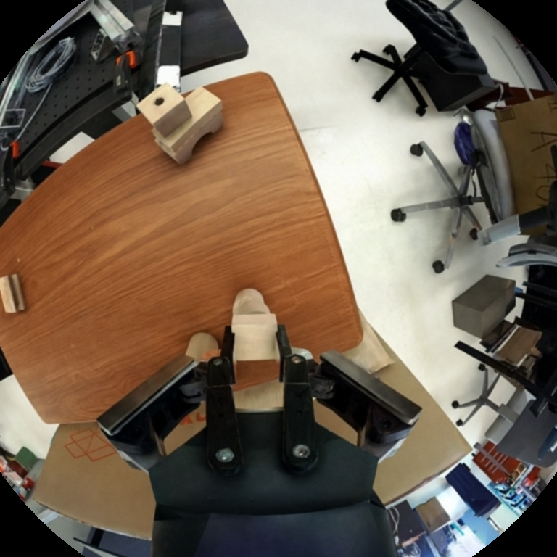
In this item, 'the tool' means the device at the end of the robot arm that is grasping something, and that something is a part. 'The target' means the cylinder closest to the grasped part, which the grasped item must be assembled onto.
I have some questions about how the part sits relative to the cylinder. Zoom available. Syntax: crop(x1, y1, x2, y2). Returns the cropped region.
crop(200, 280, 300, 380)
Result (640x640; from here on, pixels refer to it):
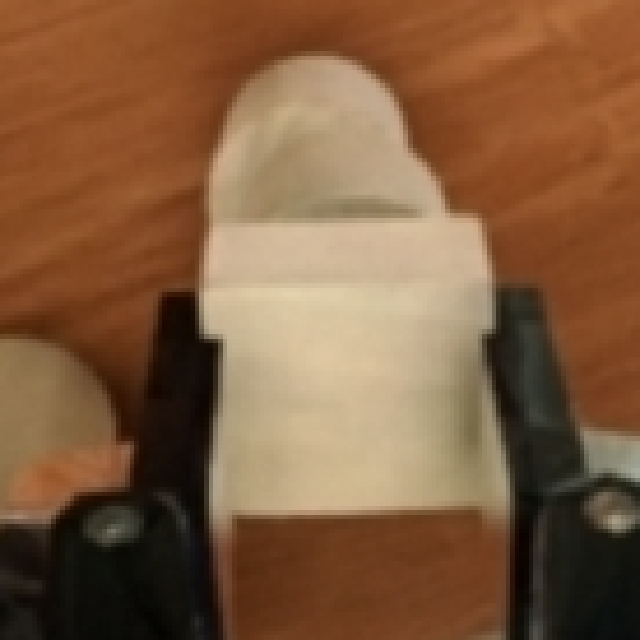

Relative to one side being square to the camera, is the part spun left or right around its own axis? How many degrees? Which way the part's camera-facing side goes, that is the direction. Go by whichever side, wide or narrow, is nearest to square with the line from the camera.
Left, 1 degree

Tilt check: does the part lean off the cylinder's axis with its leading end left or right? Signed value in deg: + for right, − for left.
0

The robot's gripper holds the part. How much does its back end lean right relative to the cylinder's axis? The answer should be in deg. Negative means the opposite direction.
0

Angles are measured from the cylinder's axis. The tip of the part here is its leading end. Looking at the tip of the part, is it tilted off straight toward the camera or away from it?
Toward

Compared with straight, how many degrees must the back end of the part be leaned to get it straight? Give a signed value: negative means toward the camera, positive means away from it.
-9°
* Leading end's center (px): (349, 332)
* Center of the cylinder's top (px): (347, 309)
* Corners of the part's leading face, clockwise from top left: (206, 222), (481, 211), (483, 431), (228, 442)
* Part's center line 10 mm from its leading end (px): (351, 381)
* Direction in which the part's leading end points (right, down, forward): [-0.11, -0.31, 0.94]
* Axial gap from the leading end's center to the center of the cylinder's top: 7.5 mm
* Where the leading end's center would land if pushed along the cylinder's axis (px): (348, 308)
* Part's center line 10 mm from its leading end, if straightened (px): (351, 367)
